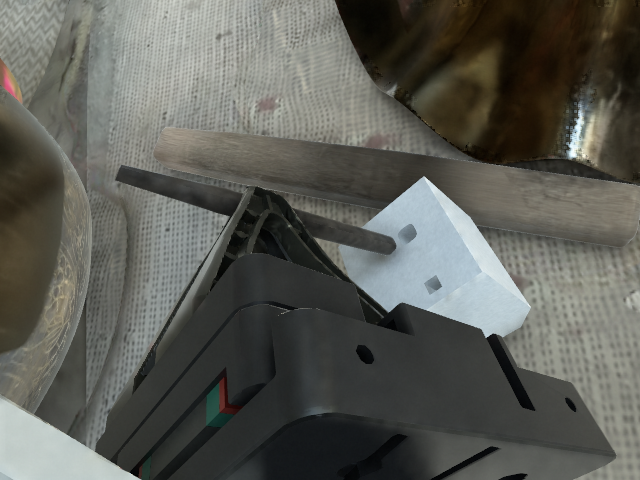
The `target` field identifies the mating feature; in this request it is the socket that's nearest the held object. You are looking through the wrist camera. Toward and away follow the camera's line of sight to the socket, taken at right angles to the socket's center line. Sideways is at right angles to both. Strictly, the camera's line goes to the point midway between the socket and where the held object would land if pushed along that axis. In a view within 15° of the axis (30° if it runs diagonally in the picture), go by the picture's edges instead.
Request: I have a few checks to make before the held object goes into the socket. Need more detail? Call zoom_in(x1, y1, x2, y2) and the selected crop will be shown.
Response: zoom_in(350, 200, 450, 300)
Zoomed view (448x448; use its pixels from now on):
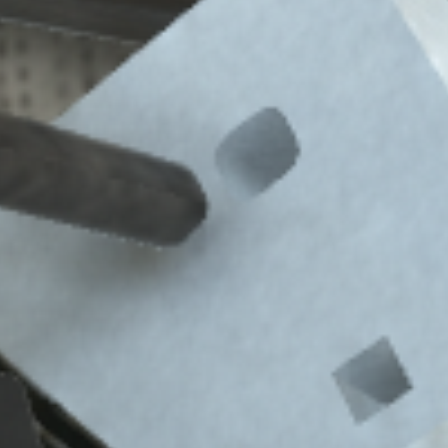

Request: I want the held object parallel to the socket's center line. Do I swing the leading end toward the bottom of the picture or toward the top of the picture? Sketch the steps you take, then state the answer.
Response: Leading end at (181, 209)
20 mm back along its center line: (31, 168)
If it were straight, that would be at (51, 124)
The difference has a component of 47.5 px toward the bottom of the picture
At about 11.26 px/mm, that's 47.5 / 11.26 = 4.2 mm
Its back end leans asin(4.2 / 20) = 12° that way, so its leading end points toward the top of the picture
So: down

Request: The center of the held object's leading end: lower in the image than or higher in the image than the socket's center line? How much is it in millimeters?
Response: 8.3 mm lower
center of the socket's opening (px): (256, 154)
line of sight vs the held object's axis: 43°
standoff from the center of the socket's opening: 3.3 mm
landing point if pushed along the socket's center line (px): (201, 222)
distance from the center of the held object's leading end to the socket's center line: 8.3 mm
